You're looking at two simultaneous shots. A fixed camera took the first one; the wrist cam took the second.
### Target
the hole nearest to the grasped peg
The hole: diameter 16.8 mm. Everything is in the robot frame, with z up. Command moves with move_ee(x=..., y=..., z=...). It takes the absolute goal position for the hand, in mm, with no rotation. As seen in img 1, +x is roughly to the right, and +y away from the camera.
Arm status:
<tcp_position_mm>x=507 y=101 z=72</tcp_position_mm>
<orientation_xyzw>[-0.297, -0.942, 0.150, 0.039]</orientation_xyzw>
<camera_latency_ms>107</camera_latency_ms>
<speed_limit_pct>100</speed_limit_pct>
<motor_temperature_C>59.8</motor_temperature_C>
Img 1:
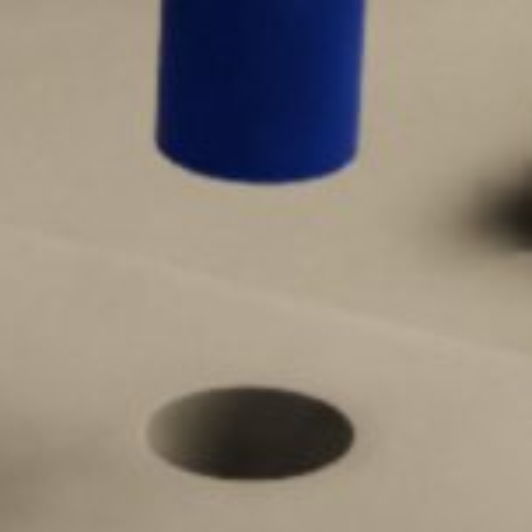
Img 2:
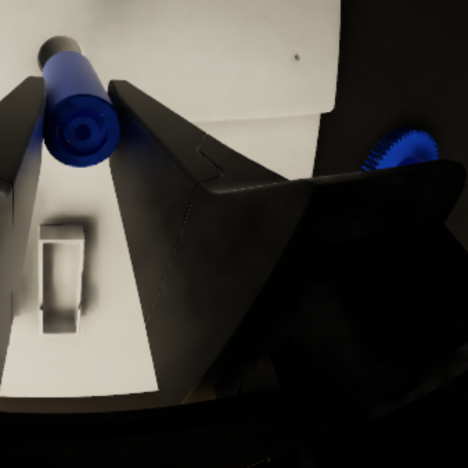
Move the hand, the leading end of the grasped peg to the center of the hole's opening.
move_ee(x=507, y=98, z=48)
